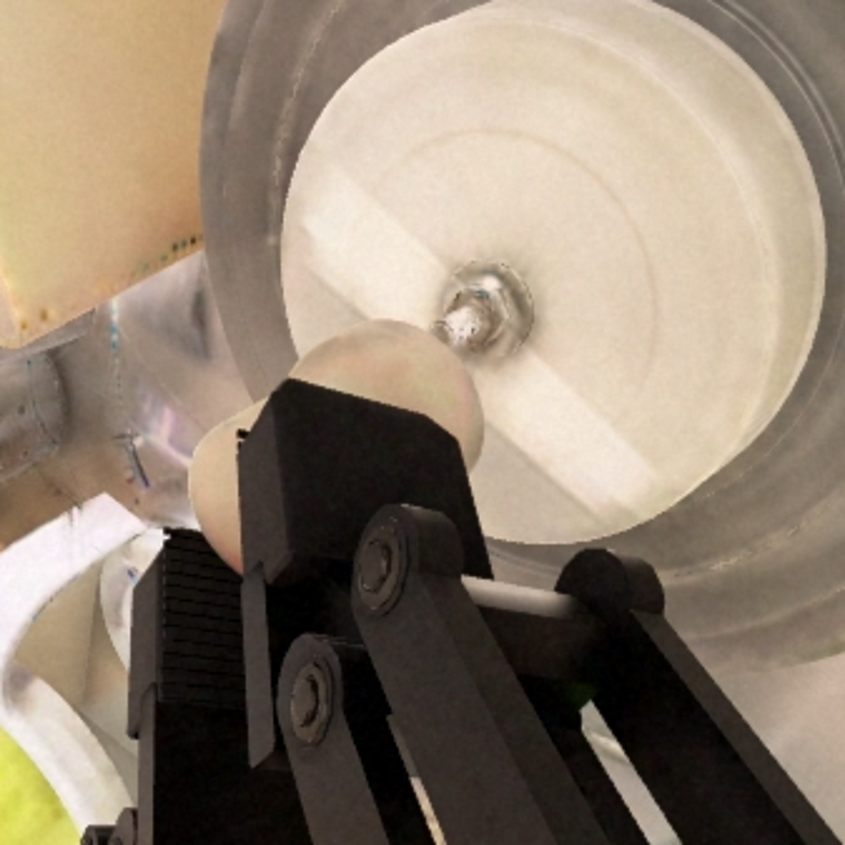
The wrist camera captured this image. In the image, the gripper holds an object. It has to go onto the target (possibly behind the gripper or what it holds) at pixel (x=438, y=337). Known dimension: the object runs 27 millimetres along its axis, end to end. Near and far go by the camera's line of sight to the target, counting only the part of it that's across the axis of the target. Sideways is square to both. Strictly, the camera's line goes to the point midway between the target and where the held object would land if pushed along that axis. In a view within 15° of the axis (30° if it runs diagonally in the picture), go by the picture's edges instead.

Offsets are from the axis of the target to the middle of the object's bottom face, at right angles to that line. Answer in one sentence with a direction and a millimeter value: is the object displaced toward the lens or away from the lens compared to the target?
It is displaced 10 mm toward the lens.

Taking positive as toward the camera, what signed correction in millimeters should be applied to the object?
-10 mm

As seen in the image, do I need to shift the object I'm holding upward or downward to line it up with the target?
upward

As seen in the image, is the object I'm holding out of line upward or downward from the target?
downward

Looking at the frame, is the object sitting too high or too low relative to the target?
Too low
